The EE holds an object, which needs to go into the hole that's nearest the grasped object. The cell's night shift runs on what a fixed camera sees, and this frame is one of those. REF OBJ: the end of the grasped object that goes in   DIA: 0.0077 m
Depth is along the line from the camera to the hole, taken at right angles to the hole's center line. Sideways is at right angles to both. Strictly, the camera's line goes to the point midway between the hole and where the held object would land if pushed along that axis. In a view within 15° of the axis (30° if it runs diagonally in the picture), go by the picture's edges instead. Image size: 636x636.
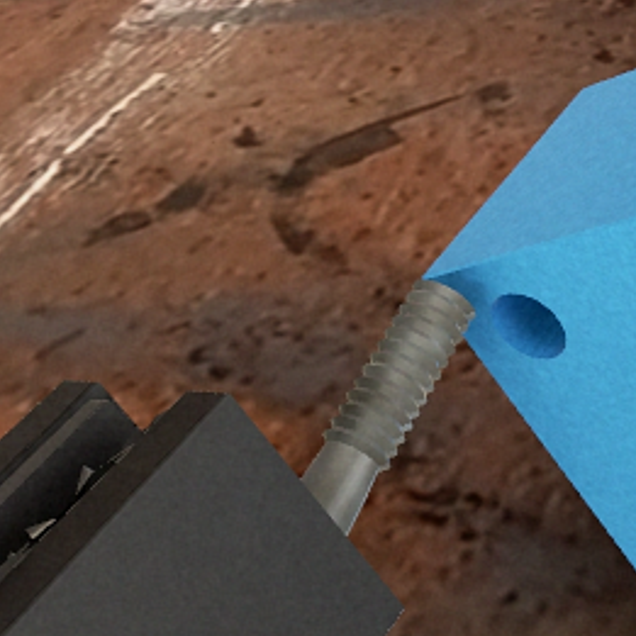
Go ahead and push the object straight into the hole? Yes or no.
No. Swing the object's tail end 7.9° left and 14.2° to the near side, pivoting on its leading end. Shift the object 9.3 mm right and 1.0 mm to the far side. Then push it straight in.
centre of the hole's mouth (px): (528, 326)
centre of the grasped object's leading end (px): (444, 300)
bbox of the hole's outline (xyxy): [490, 293, 566, 359]
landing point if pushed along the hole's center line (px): (466, 273)
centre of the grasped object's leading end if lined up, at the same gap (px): (507, 355)
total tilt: 16.2°
